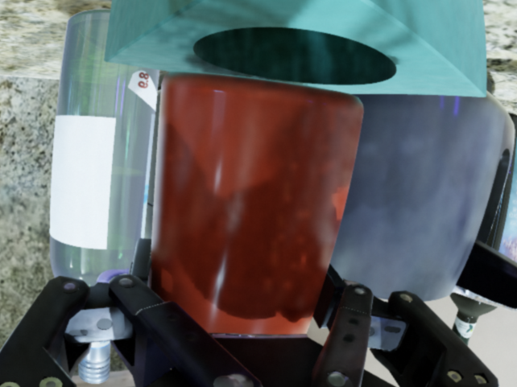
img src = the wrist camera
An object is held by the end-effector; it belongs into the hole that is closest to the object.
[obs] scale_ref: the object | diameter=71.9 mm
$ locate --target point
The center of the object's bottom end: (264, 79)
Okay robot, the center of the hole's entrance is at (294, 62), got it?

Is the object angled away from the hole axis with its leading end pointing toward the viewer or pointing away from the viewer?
Toward
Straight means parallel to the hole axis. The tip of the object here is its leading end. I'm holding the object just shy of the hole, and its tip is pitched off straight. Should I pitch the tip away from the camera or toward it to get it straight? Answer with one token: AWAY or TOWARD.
AWAY
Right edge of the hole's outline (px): (391, 77)
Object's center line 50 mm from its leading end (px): (246, 211)
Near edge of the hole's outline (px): (302, 29)
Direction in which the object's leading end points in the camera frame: [0.07, -0.93, -0.36]
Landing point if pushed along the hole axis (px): (266, 58)
